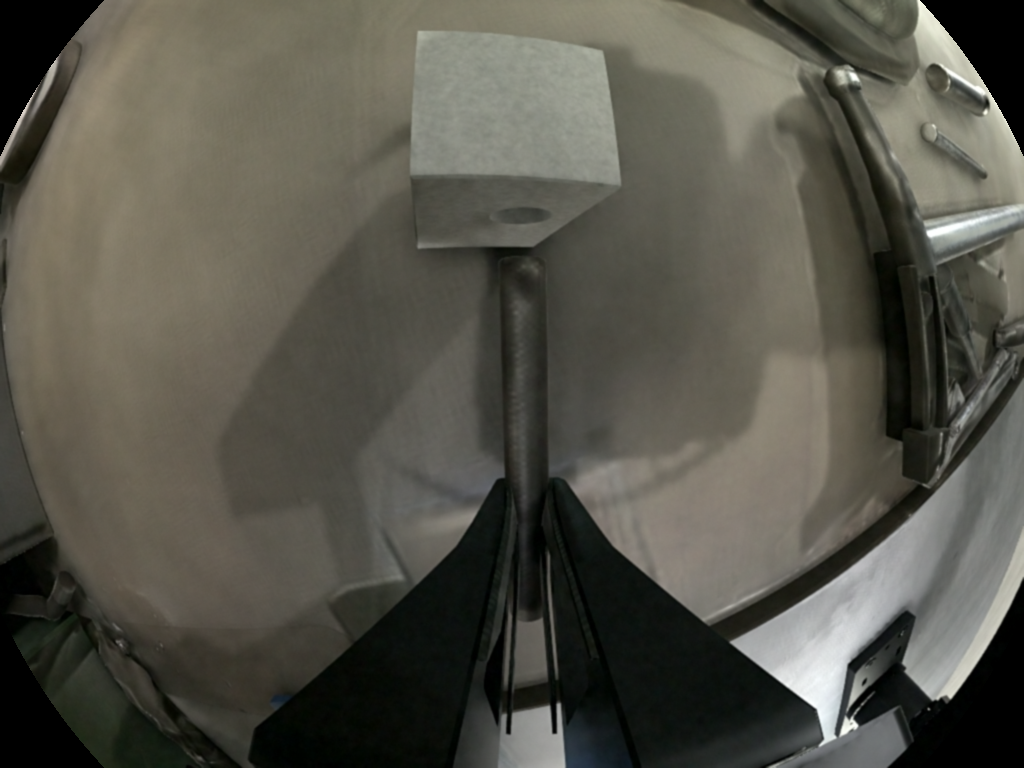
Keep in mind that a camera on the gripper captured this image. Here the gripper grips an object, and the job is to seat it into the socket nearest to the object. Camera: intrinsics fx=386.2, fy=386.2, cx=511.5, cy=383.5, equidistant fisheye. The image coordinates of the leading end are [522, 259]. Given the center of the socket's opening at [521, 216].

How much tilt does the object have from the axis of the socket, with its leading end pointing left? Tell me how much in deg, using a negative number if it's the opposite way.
-1

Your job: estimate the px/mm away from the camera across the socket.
1.1

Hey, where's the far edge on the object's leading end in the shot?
[522, 262]

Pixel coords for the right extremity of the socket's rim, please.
[552, 215]

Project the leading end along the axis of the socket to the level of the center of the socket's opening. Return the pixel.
[520, 211]

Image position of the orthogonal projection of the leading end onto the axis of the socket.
[522, 262]

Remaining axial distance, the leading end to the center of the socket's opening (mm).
11.5 mm

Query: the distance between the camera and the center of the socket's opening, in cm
9.7 cm

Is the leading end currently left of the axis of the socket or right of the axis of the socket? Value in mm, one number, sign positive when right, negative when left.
-0.2

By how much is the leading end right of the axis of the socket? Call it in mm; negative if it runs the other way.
-0.2

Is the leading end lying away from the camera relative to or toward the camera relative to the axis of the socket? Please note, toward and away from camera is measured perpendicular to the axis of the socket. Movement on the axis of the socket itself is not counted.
toward

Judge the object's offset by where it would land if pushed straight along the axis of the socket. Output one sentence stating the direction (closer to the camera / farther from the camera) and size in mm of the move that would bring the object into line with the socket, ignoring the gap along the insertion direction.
Move it 4.3 mm farther from the camera.
